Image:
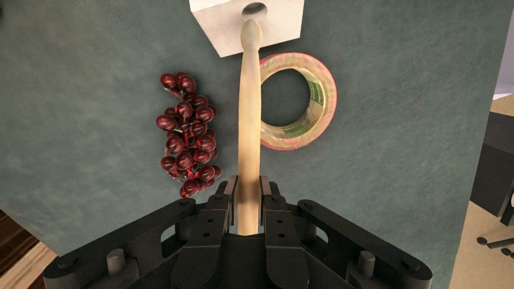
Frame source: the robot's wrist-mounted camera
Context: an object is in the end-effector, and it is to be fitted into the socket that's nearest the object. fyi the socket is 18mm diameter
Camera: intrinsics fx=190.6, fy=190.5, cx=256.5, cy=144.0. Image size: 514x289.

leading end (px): [251, 19]
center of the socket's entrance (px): [254, 12]
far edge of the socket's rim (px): [256, 22]
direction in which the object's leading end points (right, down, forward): [0.02, -0.99, -0.17]
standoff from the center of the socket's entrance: 4.6 mm
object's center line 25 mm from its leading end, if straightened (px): [257, 52]
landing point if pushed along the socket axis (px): [250, 13]
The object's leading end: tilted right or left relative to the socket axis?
right
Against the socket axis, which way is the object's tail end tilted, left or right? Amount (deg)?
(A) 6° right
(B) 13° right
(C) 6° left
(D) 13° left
D
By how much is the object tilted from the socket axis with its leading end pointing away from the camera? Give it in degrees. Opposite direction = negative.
-14
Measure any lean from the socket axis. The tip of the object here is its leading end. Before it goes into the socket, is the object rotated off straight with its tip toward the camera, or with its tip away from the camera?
It's rotated with its tip toward the camera.
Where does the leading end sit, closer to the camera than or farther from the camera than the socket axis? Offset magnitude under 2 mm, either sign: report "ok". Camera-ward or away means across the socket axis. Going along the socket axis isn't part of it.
ok
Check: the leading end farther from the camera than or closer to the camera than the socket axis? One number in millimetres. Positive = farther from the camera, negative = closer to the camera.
-0.8
